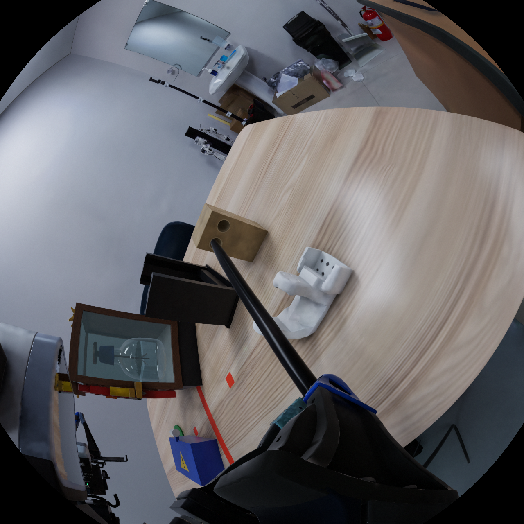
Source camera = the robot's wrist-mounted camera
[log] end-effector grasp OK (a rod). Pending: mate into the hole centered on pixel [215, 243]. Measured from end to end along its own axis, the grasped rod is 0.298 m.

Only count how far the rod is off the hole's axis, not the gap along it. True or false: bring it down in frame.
True
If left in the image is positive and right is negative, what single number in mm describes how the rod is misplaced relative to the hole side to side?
+6.3 mm
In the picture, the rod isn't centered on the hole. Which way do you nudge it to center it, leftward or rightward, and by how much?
Rightward, 6.3 mm
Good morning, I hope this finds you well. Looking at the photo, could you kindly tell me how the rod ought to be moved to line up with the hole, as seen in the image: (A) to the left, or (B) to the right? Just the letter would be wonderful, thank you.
B
